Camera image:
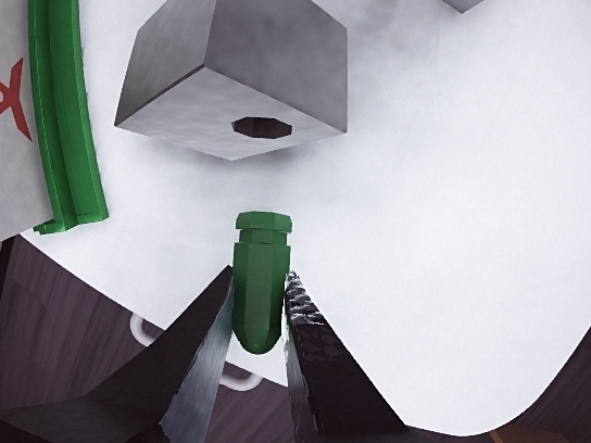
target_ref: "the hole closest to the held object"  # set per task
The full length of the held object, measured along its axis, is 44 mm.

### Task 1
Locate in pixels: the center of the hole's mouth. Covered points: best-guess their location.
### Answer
(261, 128)

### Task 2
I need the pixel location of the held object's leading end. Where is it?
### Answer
(265, 215)

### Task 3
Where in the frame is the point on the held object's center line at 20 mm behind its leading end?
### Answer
(260, 279)

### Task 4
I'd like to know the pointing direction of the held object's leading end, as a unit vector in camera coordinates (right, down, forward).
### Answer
[0.05, -0.97, 0.24]

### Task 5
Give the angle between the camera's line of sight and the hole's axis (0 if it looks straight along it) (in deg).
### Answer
69.8

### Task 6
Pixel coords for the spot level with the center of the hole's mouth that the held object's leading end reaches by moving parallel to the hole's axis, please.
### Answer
(270, 138)

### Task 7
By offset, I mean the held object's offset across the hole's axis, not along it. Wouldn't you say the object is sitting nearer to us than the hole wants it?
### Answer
No

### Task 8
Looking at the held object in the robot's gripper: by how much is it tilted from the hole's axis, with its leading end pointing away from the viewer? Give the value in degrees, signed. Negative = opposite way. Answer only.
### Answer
1.0

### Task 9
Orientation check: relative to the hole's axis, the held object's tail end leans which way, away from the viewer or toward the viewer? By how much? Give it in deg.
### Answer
1.0 degrees toward
